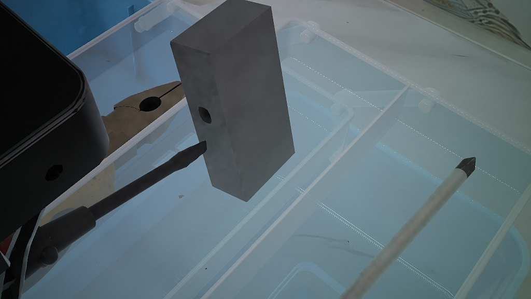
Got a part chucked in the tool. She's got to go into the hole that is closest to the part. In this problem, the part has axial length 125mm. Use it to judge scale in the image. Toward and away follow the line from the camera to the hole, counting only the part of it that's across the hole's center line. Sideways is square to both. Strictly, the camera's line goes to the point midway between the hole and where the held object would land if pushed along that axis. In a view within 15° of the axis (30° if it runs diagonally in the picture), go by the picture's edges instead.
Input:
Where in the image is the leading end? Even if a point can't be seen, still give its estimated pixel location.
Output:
x=206, y=145
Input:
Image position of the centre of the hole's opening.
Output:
x=205, y=115
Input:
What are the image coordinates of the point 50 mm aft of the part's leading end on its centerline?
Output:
x=85, y=218
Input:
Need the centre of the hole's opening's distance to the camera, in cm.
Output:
21.1 cm
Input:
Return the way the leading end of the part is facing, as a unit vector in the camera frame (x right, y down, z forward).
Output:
[0.65, -0.43, 0.62]
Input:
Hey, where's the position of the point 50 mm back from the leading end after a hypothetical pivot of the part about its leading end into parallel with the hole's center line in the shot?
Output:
x=97, y=243
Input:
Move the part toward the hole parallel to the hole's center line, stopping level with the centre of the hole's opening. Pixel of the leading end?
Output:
x=214, y=137
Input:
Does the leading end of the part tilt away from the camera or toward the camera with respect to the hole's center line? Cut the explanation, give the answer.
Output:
Away
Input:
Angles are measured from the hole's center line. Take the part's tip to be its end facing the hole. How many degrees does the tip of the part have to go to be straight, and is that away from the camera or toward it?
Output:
6°, toward the camera
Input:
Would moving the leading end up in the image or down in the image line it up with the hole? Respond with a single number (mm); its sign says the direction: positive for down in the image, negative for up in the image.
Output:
-8
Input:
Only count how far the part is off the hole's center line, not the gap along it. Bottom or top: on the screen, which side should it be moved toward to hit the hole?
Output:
top
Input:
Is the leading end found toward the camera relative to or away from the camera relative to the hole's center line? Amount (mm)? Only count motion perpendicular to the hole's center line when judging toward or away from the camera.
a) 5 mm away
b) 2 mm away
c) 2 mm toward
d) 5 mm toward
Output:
a
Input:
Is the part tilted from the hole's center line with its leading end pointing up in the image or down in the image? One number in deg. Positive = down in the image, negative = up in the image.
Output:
9
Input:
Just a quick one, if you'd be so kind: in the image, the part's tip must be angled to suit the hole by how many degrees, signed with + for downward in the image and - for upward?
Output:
-9°
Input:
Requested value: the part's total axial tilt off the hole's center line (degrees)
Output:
11 degrees
